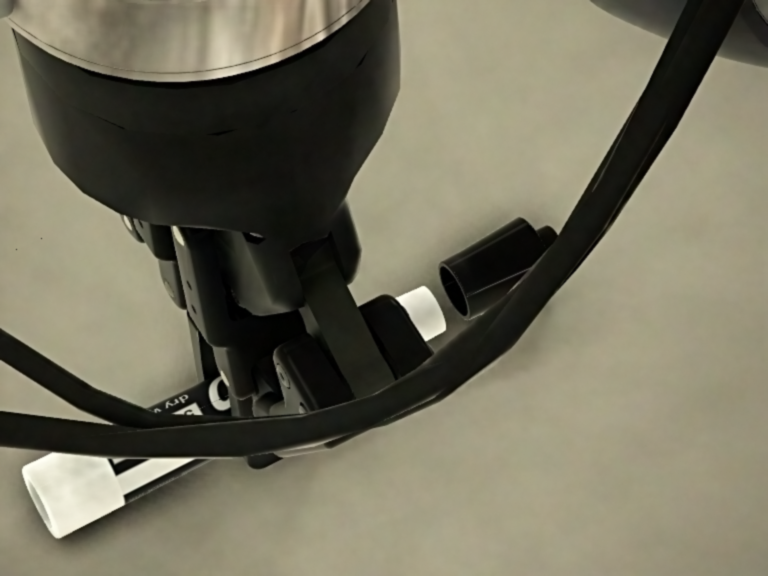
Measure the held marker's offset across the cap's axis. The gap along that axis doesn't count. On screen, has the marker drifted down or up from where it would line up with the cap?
Down
